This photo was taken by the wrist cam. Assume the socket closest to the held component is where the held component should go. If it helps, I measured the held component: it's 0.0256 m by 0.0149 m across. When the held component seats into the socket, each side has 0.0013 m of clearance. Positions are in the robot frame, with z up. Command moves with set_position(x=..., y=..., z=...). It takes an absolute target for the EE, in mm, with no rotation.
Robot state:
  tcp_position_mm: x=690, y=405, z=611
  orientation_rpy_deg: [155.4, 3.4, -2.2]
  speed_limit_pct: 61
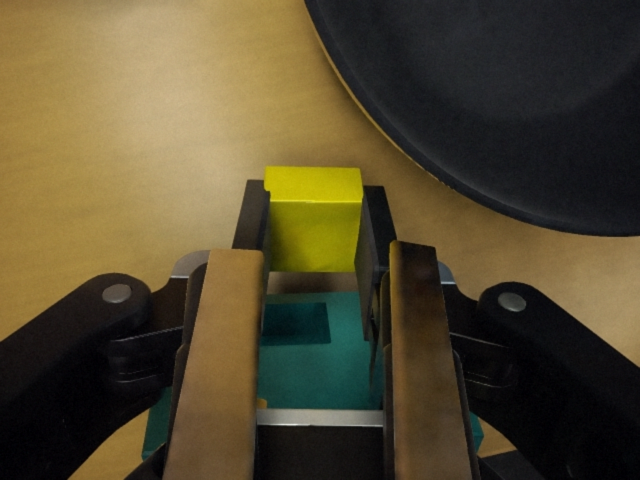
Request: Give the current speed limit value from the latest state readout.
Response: 61%
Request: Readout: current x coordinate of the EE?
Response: 690
